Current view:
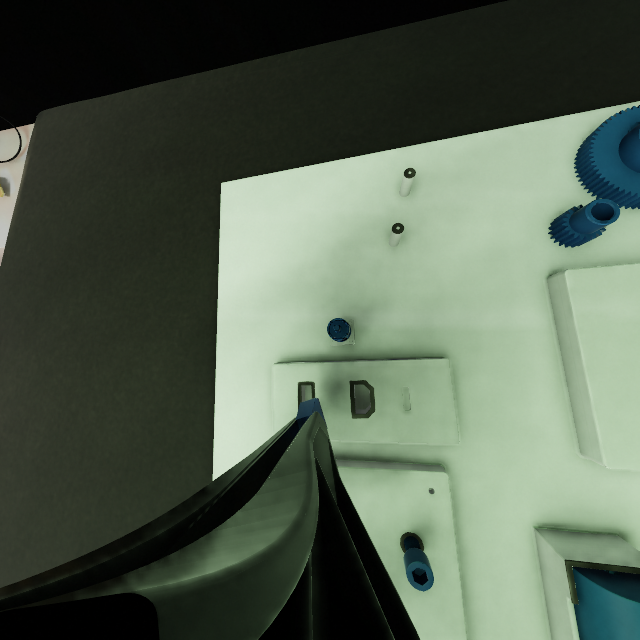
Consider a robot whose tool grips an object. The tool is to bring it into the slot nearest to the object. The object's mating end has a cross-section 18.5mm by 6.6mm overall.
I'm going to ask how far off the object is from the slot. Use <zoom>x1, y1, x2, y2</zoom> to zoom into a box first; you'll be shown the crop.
<zoom>270, 360, 370, 460</zoom>
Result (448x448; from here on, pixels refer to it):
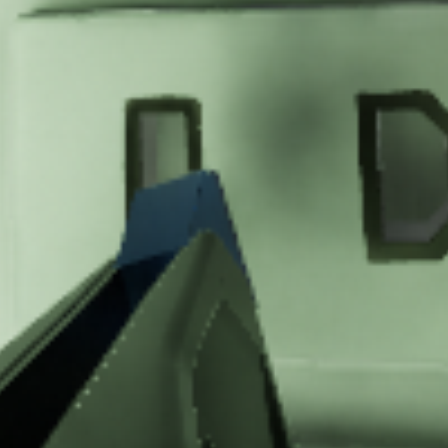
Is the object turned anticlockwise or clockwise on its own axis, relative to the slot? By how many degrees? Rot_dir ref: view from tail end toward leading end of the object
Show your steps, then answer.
Across its leading end, its midline runs from (195, 176) to (236, 315)
Matched to the slot, that would run from (213, 173) to (217, 317)
So it's rolled about 17° anticlockwise
Final answer: Anticlockwise, 17°
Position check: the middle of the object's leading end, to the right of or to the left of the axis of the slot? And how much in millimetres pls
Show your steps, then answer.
Leading end at (215, 244), slot at (164, 179)
Gap along the axis ≈ 11.8 mm
Pushed straight in, it lands at (230, 221)
Its miss has a component of 67.0 px to the right
Scale that way ≈ 6.55 px/mm
Offset = 67.0 / 6.55 = 10.2 mm
Final answer: Right, 10.2 mm
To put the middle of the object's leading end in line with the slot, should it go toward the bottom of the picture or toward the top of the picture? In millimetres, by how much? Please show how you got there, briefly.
Leading end at (215, 244), slot at (164, 179)
Gap along the axis ≈ 11.8 mm
Pushed straight in, it lands at (230, 221)
Its miss has a component of 38.6 px toward the bottom of the picture
Scale that way ≈ 6.98 px/mm
Offset = 38.6 / 6.98 = 5.5 mm
Final answer: Up, 5.5 mm
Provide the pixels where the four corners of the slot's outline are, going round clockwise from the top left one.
(138, 113), (186, 113), (190, 247), (141, 247)
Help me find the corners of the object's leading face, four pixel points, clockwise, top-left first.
(173, 183), (216, 169), (259, 308), (213, 321)
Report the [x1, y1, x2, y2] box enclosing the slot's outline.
[138, 113, 190, 247]
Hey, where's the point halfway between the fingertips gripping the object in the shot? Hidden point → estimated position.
(174, 267)
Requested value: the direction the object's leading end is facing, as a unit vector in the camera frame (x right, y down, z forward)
[0.22, 0.17, 0.96]
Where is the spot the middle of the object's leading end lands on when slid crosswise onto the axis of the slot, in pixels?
(143, 198)
